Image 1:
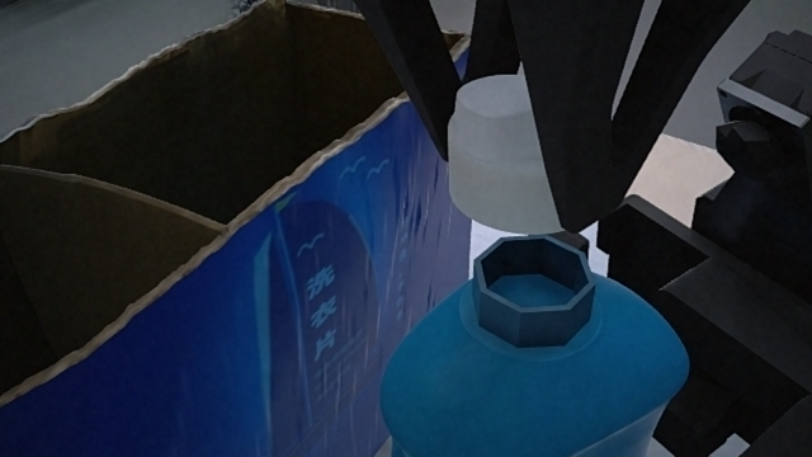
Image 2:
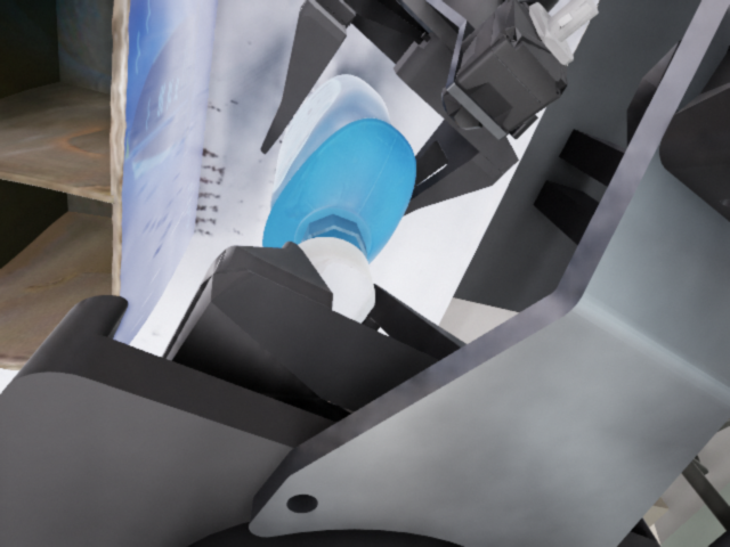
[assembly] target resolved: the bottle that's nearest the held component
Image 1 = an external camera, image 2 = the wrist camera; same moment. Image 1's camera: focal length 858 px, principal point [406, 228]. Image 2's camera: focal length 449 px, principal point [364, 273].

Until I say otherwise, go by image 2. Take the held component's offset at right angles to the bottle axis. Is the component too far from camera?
No
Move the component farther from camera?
Yes
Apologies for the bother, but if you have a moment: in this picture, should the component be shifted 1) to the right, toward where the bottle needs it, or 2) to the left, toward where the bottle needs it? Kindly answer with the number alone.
1
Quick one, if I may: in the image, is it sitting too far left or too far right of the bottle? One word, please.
left
